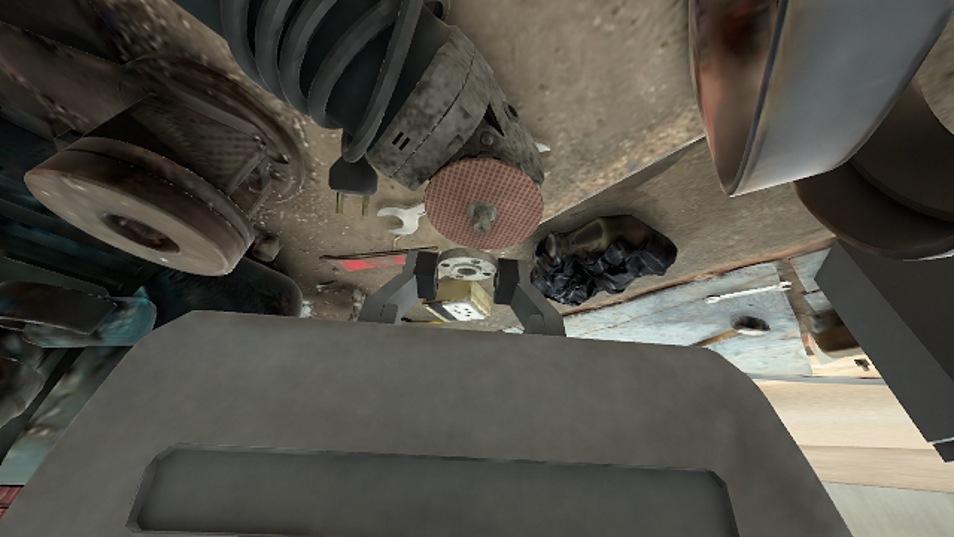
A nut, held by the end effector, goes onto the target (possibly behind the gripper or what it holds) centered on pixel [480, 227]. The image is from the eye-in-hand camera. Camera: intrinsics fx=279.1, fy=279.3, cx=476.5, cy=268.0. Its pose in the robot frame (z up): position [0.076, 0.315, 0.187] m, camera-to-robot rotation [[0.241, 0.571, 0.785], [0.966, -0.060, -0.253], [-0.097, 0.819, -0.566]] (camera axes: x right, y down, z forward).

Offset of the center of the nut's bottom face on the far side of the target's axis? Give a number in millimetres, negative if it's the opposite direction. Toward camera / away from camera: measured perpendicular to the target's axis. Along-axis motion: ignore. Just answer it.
+10
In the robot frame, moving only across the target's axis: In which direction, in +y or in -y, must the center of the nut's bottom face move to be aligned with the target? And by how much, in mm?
7 mm +y
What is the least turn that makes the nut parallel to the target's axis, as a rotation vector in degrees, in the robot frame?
[-1, -12, 0]
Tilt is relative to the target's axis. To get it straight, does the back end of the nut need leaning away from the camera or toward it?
Toward the camera
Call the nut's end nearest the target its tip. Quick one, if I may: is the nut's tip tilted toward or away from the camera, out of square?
Toward
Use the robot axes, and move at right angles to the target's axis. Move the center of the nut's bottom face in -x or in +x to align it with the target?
-x
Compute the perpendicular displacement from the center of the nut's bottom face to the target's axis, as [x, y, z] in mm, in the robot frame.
[-7.9, 7.4, 0.0]
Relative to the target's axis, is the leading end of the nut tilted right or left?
left
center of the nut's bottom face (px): [467, 260]
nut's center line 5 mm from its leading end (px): [467, 269]
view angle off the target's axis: 47.2 degrees
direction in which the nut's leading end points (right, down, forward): [0.06, -0.92, 0.39]
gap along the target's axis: 15 mm
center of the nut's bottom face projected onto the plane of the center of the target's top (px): [470, 239]
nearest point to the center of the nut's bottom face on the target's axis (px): [478, 250]
